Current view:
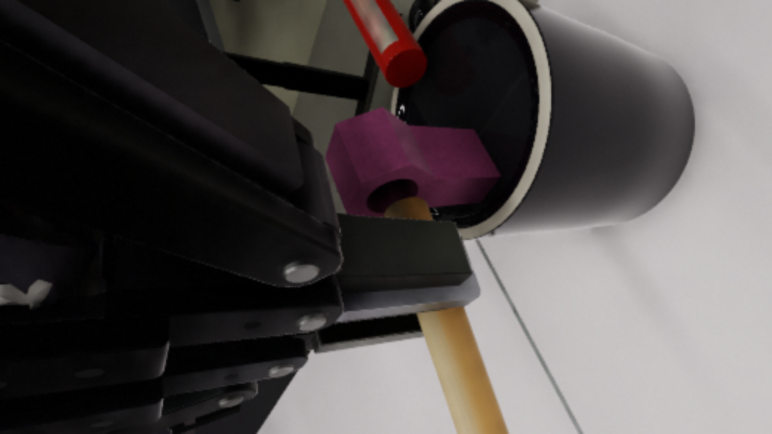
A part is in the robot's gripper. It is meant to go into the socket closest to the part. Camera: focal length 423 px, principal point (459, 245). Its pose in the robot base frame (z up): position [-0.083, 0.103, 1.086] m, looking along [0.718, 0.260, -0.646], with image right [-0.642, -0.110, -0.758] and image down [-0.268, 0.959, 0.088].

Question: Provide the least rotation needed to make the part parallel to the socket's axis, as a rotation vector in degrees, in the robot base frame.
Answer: [-4, -4, 0]

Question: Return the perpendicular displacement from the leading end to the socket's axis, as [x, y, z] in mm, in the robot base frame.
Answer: [-3.7, -4.3, 6.7]

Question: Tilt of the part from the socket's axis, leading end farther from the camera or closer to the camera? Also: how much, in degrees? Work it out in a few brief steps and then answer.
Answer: If it were straight, the part would be seen about 61° from end-on
It's seen about 58° from end-on
Its back end leans 61 - 58 = 3° closer to the camera, so its leading end points farther from the camera
Answer: Farther, 3°

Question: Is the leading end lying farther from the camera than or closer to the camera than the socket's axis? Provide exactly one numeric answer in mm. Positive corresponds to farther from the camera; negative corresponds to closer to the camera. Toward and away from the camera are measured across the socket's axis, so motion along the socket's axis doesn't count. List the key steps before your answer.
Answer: Leading end at (405, 211), socket at (392, 196)
Gap along the axis ≈ 1.0 mm
Pushed straight in, it lands at (404, 208)
Its miss has a component of 15.6 px farther from the camera
Scale that way ≈ 1.81 px/mm
Offset = 15.6 / 1.81 = 8.6 mm
Answer: 8.6

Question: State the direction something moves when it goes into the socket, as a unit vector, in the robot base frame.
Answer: [0.75, -0.66, 0.00]

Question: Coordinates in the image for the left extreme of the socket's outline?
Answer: (367, 207)

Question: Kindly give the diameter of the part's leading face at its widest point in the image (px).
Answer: 45 px

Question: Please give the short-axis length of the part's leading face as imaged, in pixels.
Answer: 24 px

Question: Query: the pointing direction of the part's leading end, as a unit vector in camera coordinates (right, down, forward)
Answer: [-0.33, -0.84, 0.42]

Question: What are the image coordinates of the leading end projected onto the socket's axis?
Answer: (394, 199)
